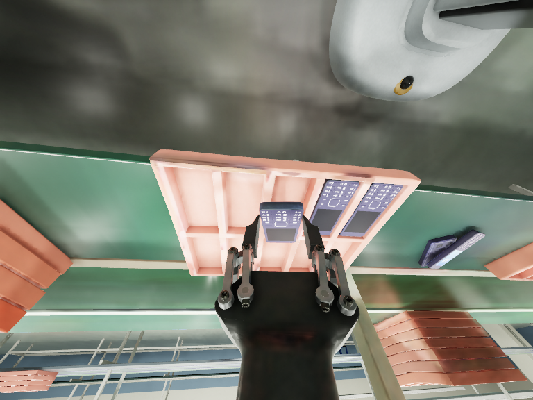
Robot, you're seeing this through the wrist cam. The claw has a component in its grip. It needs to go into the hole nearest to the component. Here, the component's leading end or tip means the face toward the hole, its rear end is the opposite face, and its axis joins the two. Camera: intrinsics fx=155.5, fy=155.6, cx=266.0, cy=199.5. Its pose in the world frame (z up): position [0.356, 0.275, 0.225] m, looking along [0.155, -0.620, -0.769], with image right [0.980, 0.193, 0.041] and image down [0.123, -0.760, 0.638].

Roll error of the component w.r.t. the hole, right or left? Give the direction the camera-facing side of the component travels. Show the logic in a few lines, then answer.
Across its leading end, its midline runs from (264, 222) to (296, 222)
Matched to the hole, that would run from (264, 220) to (296, 223)
So it's rolled about 11° left
Answer: left
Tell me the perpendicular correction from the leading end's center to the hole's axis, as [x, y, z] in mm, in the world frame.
[13.3, 2.5, 0.0]
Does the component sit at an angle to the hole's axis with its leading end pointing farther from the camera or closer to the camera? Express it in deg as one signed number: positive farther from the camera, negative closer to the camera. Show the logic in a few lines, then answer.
If it were straight, the component would be seen about 48° from end-on
It's seen about 66° from end-on
Its rear end leans 66 - 48 = 18° farther from the camera, so its leading end points closer to the camera
Answer: -18
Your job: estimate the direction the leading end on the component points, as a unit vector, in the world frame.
[0.01, 0.32, -0.95]
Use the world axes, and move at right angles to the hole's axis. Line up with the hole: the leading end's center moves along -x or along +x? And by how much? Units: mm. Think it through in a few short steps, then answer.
Move right ≈ 13.3 mm, along [0.93, 0.38, 0.00]
Move farther from the camera ≈ 2.7 mm, along [0.38, -0.93, 0.00]
x: 13.3 × 0.93 + 2.7 × 0.38 = 13.4 mm
Answer: +x, 13.4 mm
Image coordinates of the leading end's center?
(280, 222)
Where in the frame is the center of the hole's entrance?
(287, 211)
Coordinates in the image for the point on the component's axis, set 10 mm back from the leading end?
(280, 228)
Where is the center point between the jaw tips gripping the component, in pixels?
(281, 216)
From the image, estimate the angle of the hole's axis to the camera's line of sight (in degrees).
45 deg
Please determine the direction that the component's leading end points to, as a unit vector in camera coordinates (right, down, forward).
[0.03, -0.85, 0.53]
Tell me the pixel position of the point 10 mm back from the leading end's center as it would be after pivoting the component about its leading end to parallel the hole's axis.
(281, 227)
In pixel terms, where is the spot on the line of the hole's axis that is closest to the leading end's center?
(289, 222)
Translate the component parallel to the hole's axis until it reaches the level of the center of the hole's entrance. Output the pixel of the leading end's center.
(279, 211)
